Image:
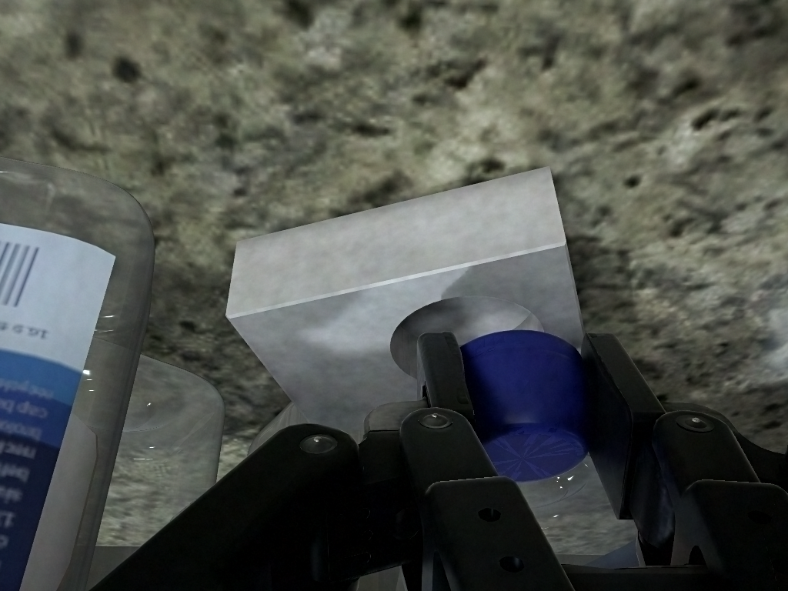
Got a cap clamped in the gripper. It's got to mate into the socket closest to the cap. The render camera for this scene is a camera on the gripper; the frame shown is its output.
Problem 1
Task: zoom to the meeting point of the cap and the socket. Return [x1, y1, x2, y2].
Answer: [300, 130, 740, 570]
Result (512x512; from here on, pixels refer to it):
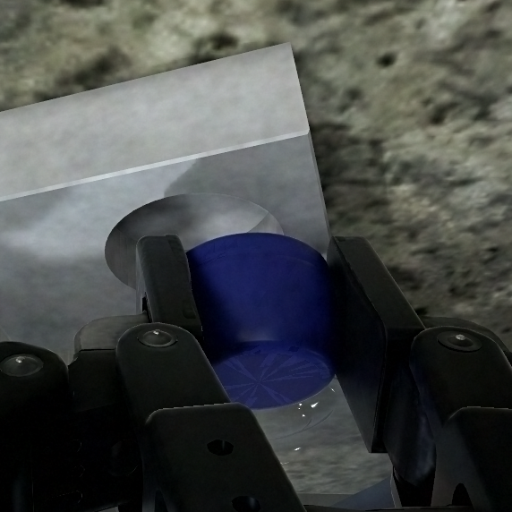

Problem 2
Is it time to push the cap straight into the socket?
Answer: Not yet. Tilt the cap's back end 3° nearer to the camera, pivoting on its leading end. Move the cap 9.5 mm to the left and 5.9 mm further from the camera. Then slide it straight in.
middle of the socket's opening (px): (194, 250)
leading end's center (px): (246, 273)
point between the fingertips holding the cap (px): (246, 284)
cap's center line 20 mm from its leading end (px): (257, 370)
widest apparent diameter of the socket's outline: 180 px
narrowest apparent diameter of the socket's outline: 106 px
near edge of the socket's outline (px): (185, 193)
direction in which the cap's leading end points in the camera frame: [0.00, -0.80, 0.61]
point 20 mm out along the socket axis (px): (202, 335)
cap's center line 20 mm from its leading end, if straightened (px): (259, 368)
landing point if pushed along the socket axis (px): (239, 227)
